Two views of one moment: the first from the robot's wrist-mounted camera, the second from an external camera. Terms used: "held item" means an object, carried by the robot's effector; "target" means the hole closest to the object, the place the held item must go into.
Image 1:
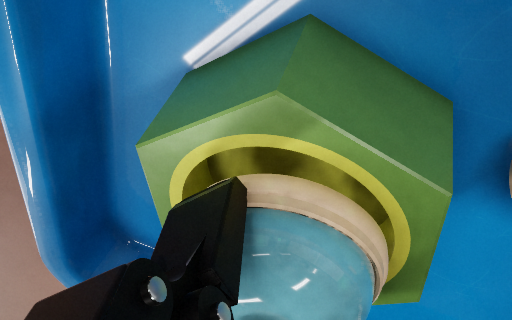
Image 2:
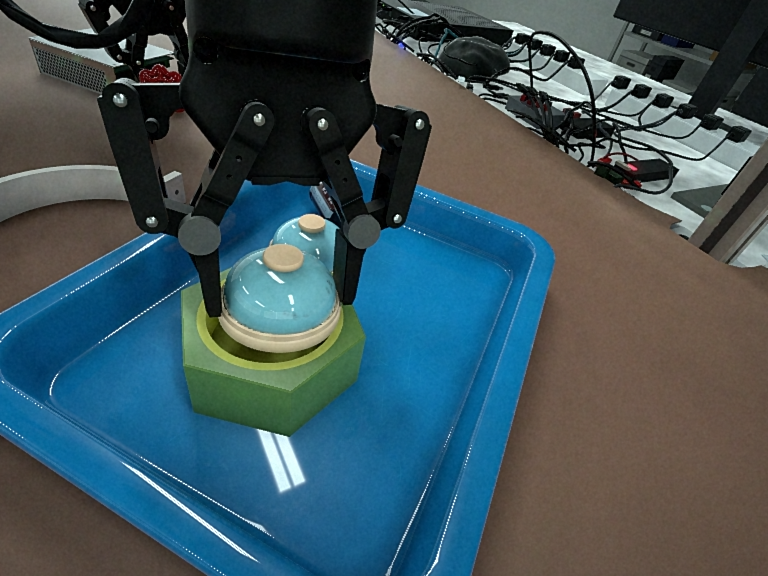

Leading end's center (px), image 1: (284, 242)
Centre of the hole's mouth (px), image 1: (282, 228)
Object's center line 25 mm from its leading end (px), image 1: (269, 310)
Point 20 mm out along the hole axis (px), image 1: (266, 279)
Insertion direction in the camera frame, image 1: [0.28, -0.67, 0.68]
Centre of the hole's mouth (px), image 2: (272, 312)
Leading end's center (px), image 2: (280, 310)
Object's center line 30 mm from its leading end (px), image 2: (282, 268)
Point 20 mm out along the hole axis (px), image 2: (272, 287)
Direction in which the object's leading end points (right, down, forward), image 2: [-0.19, 0.78, 0.60]
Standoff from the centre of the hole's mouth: 2.4 mm
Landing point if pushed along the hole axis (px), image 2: (280, 313)
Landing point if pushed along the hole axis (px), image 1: (285, 236)
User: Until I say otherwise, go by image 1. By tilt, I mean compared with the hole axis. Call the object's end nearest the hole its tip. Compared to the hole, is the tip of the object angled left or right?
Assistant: Left.
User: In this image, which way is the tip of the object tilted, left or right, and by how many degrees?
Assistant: Left, 3.9 degrees
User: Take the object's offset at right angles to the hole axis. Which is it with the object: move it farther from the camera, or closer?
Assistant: Move it closer to the camera, 3.8 mm.
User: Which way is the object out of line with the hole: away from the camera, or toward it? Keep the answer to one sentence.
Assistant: It is out of line away from the camera.
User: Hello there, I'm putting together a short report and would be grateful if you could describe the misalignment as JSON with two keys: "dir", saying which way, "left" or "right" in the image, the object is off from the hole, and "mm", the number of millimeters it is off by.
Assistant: {"dir": "right", "mm": 1.8}
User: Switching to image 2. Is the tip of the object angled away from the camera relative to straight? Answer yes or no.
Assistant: no
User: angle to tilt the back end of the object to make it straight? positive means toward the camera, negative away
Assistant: +3.5°
